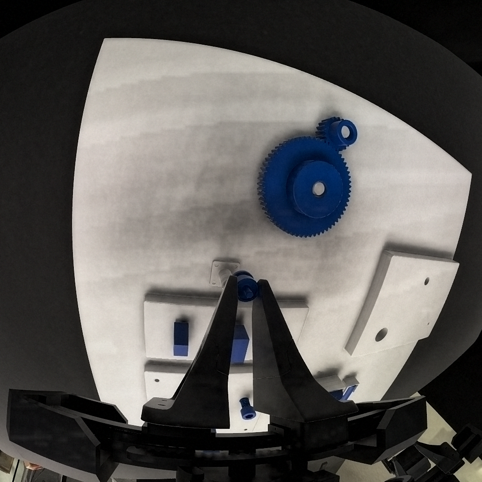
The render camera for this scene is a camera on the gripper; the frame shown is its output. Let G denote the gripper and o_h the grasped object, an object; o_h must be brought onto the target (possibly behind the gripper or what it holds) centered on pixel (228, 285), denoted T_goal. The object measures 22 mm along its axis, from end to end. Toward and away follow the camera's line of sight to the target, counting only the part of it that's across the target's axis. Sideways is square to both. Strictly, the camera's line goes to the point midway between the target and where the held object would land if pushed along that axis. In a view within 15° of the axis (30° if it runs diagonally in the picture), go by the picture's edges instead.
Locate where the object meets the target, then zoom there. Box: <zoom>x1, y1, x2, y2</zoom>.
<zoom>180, 240, 280, 340</zoom>
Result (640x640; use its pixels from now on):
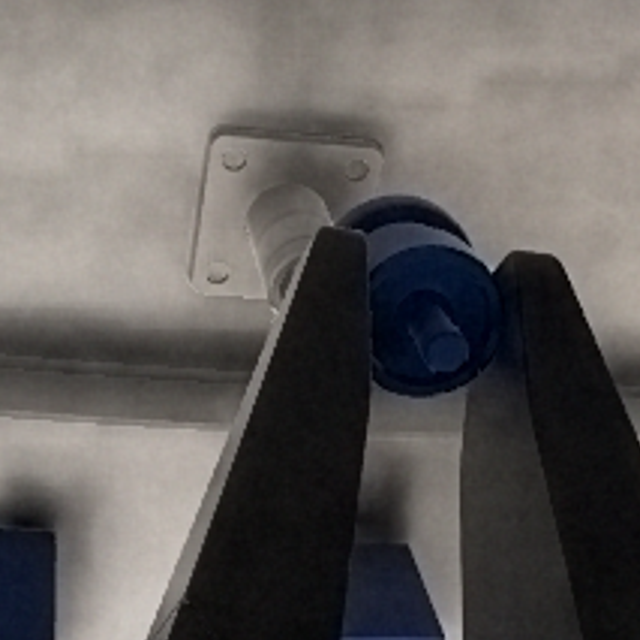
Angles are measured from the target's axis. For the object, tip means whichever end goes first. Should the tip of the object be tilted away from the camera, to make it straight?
No
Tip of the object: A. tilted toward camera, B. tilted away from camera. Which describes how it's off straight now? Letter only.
B
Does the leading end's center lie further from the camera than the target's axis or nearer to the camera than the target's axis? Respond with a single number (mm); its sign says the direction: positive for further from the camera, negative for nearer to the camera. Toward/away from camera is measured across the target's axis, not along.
-0.5
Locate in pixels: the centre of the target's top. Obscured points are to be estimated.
(313, 290)
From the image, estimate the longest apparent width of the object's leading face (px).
159
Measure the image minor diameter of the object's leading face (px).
148
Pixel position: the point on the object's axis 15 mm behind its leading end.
(429, 325)
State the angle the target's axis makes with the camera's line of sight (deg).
29
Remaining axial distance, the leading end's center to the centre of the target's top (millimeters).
3.4 mm
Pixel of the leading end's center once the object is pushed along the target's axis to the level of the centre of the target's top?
(385, 253)
